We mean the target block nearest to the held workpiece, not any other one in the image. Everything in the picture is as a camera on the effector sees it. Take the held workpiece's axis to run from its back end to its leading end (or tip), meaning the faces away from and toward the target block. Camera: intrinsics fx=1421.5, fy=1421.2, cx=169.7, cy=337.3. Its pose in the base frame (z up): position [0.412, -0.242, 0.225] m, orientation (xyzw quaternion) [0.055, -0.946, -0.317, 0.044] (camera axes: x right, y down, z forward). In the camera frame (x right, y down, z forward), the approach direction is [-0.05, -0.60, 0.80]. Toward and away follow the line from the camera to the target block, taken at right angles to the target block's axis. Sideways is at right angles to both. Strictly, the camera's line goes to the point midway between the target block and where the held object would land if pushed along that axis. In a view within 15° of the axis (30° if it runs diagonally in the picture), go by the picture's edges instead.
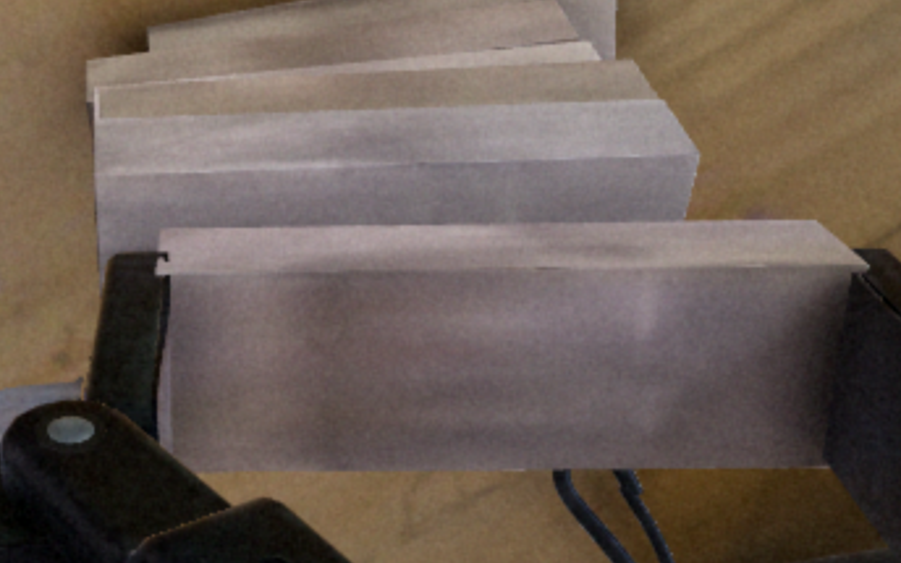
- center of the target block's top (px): [391, 247]
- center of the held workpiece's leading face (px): [478, 321]
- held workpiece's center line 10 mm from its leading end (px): [493, 355]
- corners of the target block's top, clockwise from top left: [90, 173], [704, 151], [664, 314], [99, 337]
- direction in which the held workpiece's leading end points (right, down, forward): [0.02, -0.40, 0.92]
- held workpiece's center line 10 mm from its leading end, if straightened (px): [497, 373]
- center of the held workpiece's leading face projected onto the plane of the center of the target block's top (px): [449, 242]
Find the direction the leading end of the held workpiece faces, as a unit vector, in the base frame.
[-0.10, 0.22, -0.97]
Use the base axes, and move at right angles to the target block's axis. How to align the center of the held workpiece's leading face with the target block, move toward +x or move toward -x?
+x
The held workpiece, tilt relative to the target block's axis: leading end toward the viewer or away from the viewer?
away
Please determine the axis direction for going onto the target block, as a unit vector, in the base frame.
[0.00, 0.00, -1.00]
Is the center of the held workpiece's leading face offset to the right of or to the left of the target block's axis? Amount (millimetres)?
7.1 mm right
